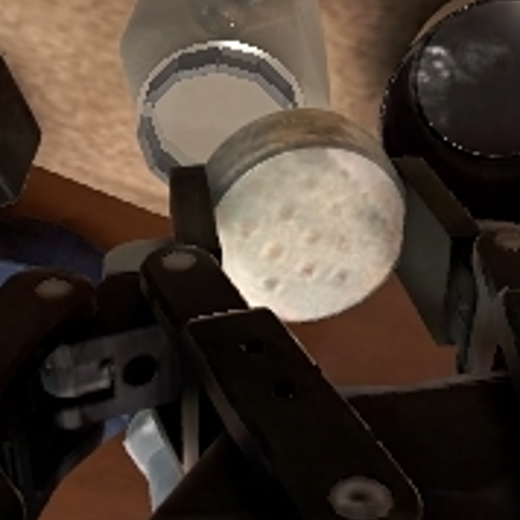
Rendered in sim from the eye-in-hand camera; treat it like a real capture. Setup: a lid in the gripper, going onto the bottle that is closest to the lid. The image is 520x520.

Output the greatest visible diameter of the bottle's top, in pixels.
163 px
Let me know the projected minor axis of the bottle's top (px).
139 px
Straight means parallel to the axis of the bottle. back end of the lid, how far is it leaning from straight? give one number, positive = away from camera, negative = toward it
-5°
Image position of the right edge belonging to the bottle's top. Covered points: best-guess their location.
(300, 144)
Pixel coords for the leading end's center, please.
(294, 197)
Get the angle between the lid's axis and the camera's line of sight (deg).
32°
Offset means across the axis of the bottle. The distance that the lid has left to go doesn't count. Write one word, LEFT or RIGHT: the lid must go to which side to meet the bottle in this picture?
LEFT
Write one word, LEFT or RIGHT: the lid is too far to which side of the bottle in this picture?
RIGHT
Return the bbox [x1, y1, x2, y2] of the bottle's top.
[137, 64, 299, 204]
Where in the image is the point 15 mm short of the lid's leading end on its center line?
(308, 237)
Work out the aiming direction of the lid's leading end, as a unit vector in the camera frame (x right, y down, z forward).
[-0.06, -0.50, 0.86]
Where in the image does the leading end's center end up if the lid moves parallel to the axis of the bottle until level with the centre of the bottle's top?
(294, 158)
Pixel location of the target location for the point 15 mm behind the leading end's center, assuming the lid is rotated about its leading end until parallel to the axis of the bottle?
(293, 242)
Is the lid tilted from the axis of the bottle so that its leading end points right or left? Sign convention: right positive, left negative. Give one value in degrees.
-10
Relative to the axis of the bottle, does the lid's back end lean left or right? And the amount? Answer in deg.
right, 10°
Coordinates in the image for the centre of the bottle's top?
(218, 138)
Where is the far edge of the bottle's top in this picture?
(215, 205)
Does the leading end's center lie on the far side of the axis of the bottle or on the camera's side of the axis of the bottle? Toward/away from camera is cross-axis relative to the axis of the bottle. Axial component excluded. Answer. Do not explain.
far side
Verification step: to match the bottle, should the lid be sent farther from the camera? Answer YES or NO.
NO
